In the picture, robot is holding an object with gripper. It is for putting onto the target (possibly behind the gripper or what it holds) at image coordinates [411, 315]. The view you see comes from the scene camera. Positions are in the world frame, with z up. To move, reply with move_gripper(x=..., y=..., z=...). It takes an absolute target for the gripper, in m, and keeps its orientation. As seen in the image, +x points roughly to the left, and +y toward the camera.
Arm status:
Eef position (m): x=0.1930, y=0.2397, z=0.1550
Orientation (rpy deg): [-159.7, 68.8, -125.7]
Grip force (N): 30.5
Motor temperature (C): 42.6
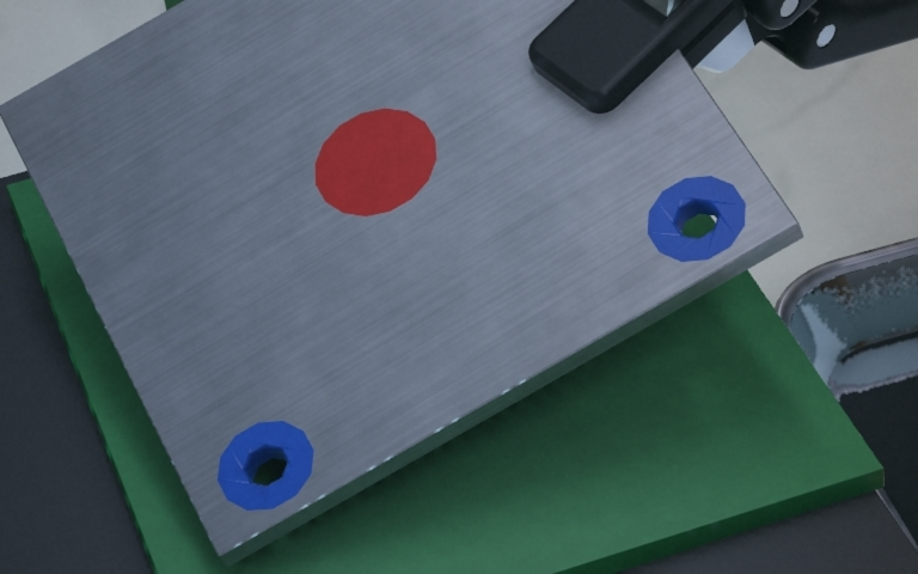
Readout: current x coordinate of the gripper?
0.1930 m
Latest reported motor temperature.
42.6 C
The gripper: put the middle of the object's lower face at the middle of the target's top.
move_gripper(x=0.1916, y=0.2422, z=0.1221)
